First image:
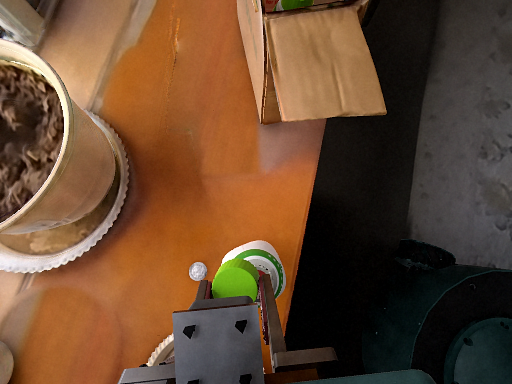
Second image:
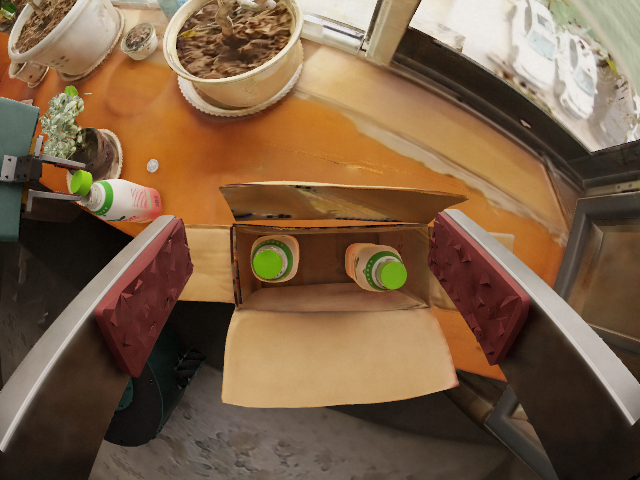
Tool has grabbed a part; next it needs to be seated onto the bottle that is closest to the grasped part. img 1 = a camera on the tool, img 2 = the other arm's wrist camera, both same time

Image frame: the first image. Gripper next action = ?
Swing the part's tail end 6° right and 15° up in the image, pivoting on its leading end. Shift the part 13.4 mm right and 4.2 mm down in the image. Then guide it straight on.
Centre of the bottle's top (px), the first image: (256, 284)
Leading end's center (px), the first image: (238, 279)
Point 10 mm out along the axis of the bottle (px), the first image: (257, 286)
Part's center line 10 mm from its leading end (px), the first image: (236, 285)
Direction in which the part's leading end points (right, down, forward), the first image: [0.06, -0.07, 1.00]
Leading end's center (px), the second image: (85, 184)
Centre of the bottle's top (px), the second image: (85, 195)
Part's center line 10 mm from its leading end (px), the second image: (79, 182)
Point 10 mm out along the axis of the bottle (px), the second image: (80, 194)
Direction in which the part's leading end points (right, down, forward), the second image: [0.19, 0.12, 0.97]
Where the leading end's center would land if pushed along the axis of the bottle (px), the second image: (89, 185)
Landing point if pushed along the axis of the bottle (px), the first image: (238, 278)
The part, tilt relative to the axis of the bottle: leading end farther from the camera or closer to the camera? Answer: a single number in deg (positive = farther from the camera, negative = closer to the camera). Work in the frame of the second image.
-15
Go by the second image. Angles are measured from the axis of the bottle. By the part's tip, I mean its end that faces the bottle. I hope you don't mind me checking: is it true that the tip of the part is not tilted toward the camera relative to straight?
No
